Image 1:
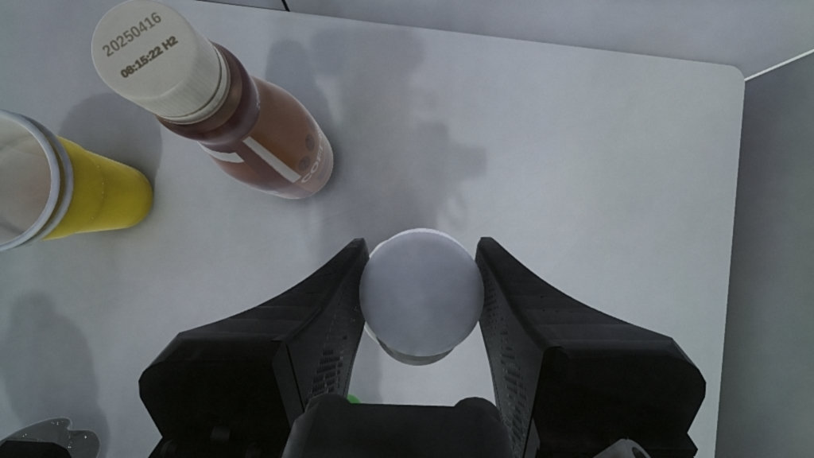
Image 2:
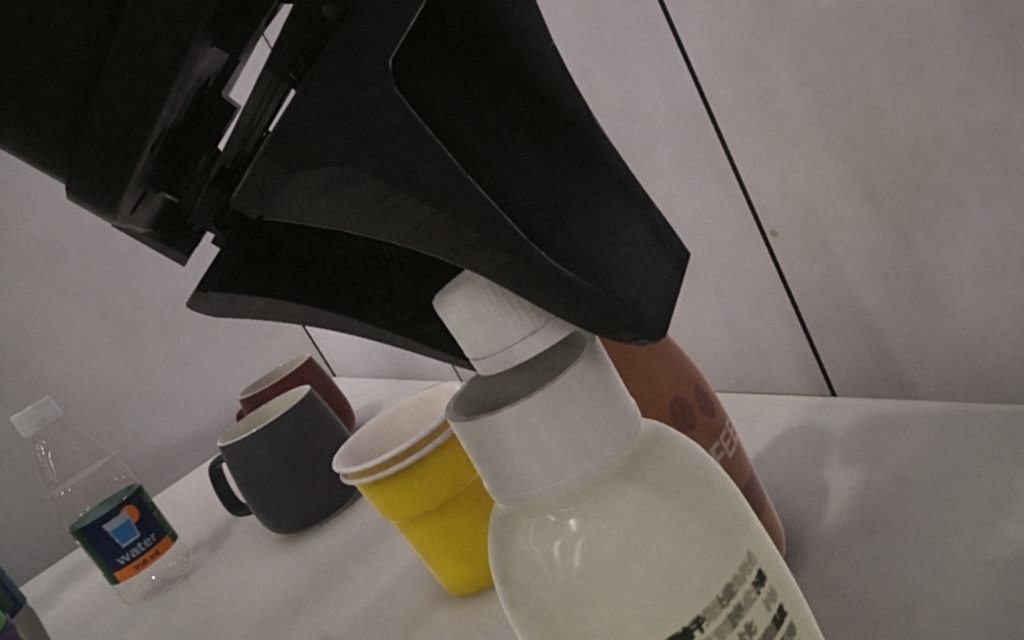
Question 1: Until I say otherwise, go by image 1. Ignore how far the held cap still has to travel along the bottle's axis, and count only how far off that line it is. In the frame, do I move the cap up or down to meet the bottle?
down

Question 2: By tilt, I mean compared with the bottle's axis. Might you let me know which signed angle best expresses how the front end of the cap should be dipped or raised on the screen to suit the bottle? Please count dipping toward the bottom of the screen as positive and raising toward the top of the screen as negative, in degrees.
+3°

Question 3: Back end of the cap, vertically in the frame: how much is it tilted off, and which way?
3°, down

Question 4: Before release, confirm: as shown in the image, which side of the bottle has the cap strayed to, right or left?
Right

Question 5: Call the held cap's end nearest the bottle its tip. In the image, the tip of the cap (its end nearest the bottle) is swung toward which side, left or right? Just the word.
right
